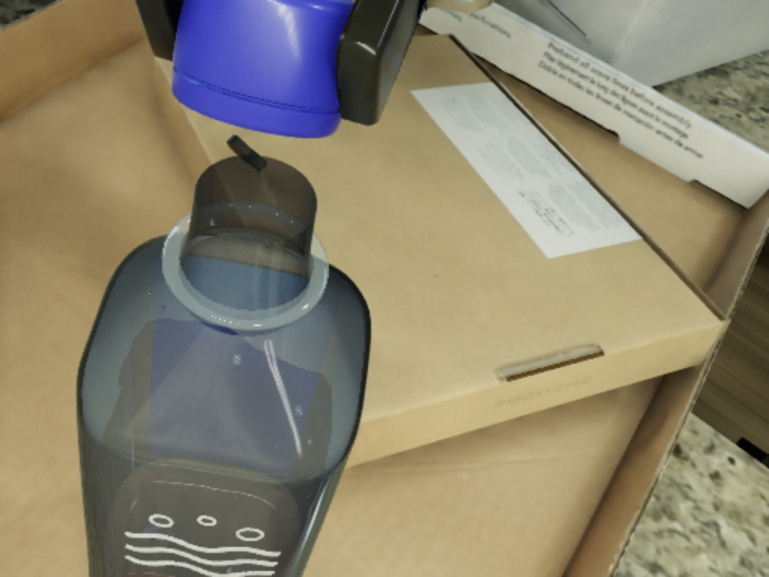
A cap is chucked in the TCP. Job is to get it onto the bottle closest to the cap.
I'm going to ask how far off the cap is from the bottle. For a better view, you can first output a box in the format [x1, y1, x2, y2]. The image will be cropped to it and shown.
[60, 0, 390, 330]
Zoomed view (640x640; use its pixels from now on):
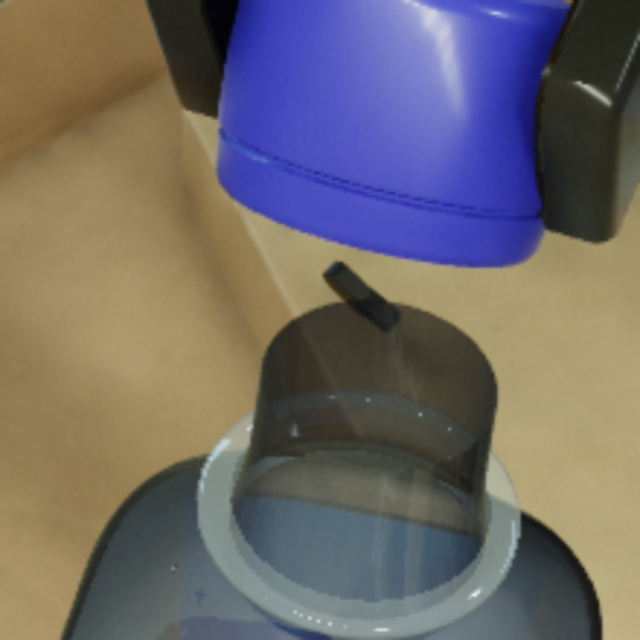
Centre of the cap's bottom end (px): (378, 217)

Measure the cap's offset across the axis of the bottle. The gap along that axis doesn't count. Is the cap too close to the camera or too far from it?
Too far

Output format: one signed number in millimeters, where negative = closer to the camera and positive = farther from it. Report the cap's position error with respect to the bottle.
4.3

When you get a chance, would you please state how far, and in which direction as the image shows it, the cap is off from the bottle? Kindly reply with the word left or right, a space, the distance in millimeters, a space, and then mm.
left 2.5 mm

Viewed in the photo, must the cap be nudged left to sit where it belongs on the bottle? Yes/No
No
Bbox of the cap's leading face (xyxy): [213, 169, 536, 270]

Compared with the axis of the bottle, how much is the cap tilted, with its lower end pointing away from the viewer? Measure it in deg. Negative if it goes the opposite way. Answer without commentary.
-28

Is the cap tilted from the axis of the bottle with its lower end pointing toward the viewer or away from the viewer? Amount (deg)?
28 deg toward
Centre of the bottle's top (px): (381, 381)
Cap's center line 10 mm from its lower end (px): (401, 106)

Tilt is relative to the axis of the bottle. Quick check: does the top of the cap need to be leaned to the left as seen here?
Yes.

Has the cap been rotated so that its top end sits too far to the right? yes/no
yes
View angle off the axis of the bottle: 45 deg
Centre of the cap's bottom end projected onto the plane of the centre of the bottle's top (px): (360, 345)
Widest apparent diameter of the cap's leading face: 332 px
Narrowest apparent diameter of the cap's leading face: 68 px
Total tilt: 28 deg
